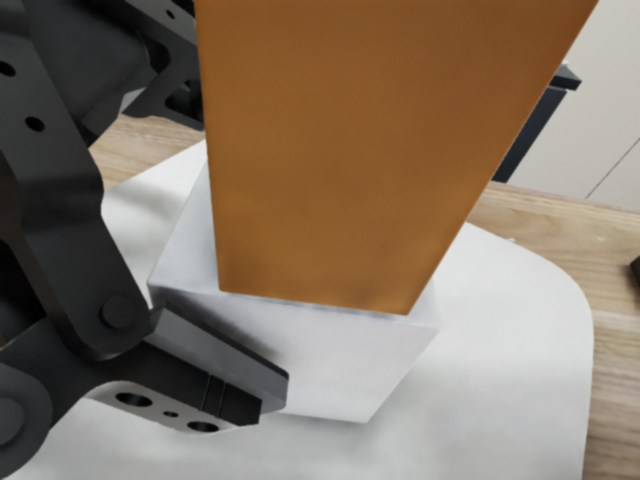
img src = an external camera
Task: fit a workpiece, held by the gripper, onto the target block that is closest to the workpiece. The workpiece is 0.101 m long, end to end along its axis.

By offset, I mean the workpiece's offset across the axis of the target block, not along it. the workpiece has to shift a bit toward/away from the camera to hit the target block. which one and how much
away, 9.0 mm
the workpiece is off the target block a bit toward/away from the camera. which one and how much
toward, 9.0 mm
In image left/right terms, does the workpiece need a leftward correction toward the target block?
Yes
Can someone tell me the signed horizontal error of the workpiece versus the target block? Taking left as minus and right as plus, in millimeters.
+3.1 mm
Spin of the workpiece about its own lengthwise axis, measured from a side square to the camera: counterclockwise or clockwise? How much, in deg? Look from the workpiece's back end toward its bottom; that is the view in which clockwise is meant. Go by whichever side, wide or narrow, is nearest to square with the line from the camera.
counterclockwise, 5°
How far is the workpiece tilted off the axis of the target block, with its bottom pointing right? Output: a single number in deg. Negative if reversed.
1
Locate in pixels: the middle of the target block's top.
[310, 209]
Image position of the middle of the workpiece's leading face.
[322, 212]
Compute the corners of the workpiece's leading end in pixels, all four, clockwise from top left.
[263, 141], [388, 161], [408, 318], [217, 292]
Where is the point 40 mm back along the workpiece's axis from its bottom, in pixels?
[359, 36]
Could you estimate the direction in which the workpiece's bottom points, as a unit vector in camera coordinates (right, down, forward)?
[-0.15, 0.68, 0.72]
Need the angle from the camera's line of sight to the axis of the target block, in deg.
49°
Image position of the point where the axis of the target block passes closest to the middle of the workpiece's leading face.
[315, 187]
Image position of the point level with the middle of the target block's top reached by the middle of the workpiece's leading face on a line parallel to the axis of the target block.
[317, 234]
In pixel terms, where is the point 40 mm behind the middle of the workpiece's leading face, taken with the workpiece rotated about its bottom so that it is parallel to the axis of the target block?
[365, 36]
